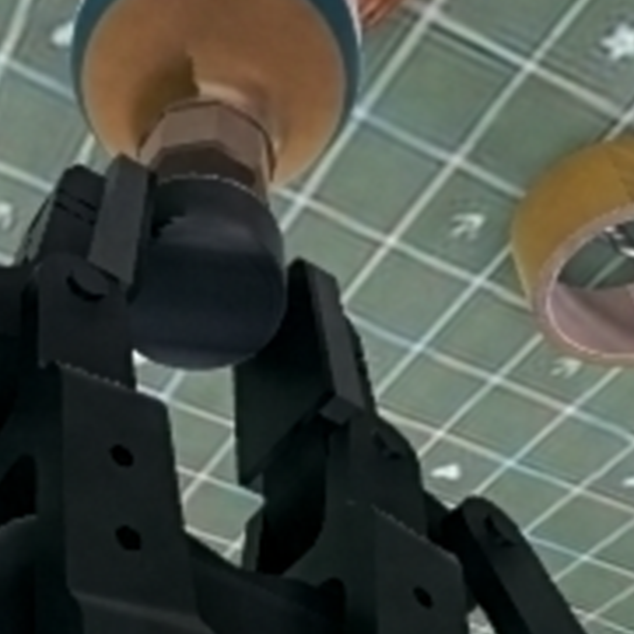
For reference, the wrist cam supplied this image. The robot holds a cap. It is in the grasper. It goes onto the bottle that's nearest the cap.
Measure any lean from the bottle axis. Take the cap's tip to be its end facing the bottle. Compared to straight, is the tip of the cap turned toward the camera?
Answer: No

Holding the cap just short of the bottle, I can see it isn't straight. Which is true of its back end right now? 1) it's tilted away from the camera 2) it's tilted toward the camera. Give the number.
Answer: 2

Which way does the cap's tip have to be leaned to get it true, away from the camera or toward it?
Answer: Toward

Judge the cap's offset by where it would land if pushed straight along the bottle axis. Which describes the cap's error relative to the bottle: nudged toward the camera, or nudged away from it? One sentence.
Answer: It's nudged away from the camera.

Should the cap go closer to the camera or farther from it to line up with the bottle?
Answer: Closer
